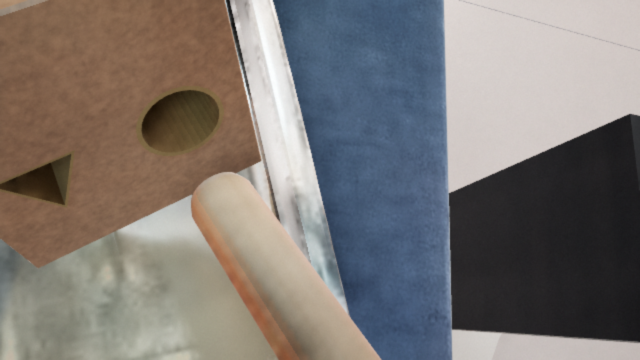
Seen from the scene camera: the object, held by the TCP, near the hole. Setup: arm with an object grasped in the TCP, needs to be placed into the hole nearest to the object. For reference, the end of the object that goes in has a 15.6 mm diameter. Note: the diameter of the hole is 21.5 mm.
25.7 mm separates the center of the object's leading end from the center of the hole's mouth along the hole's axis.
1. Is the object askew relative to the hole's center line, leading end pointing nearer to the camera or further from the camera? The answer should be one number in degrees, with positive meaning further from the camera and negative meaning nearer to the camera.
2
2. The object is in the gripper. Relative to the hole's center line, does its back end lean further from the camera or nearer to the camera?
Nearer
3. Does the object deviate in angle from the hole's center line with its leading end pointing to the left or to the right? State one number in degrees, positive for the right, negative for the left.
-3
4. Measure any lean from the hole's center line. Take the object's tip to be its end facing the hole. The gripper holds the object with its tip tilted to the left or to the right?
The tip is tilted to the left.
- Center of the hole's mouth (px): (181, 122)
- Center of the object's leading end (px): (213, 187)
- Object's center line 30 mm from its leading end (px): (277, 283)
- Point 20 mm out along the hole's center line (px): (211, 173)
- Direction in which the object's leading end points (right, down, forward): [-0.56, -0.65, 0.52]
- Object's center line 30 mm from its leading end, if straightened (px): (270, 289)
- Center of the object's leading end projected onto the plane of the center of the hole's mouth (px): (175, 120)
